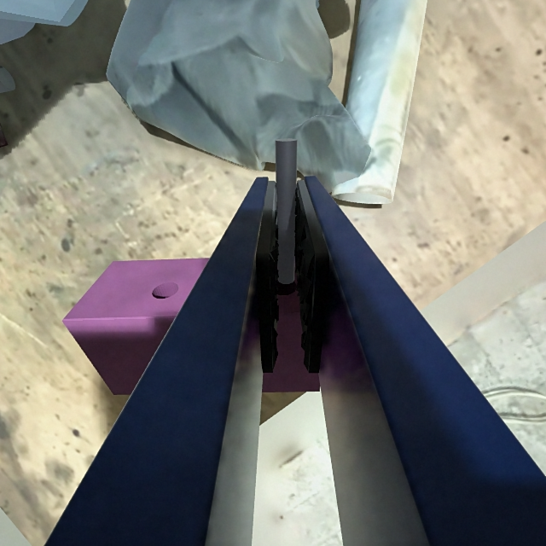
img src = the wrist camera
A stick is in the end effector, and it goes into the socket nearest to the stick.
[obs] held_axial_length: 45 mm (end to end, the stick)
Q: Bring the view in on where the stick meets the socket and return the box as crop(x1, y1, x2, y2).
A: crop(190, 180, 340, 330)
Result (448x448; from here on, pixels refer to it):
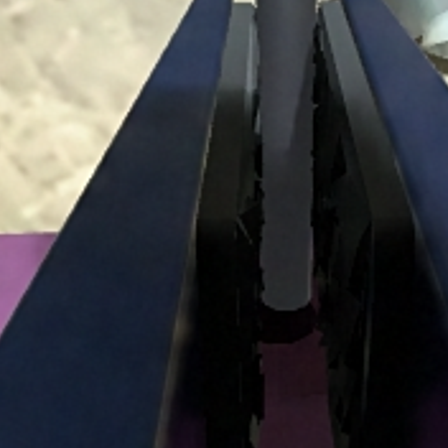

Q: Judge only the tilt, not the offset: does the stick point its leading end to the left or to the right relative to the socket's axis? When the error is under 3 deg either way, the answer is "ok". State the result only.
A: ok

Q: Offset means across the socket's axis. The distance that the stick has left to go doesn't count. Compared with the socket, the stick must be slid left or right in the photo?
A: Left

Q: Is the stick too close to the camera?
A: No.

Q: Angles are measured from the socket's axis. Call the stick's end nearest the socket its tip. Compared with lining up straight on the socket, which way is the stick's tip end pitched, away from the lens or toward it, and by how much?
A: Toward the lens, 4°

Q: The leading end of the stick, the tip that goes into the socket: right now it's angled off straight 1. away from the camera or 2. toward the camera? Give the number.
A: 2
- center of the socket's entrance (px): (278, 318)
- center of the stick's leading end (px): (285, 296)
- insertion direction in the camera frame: [0.05, 0.81, 0.59]
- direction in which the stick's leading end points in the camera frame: [0.02, 0.85, 0.53]

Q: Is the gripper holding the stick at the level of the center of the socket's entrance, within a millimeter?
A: yes
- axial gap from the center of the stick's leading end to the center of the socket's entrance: 1 mm
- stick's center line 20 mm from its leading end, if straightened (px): (281, 145)
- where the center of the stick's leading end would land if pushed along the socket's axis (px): (285, 301)
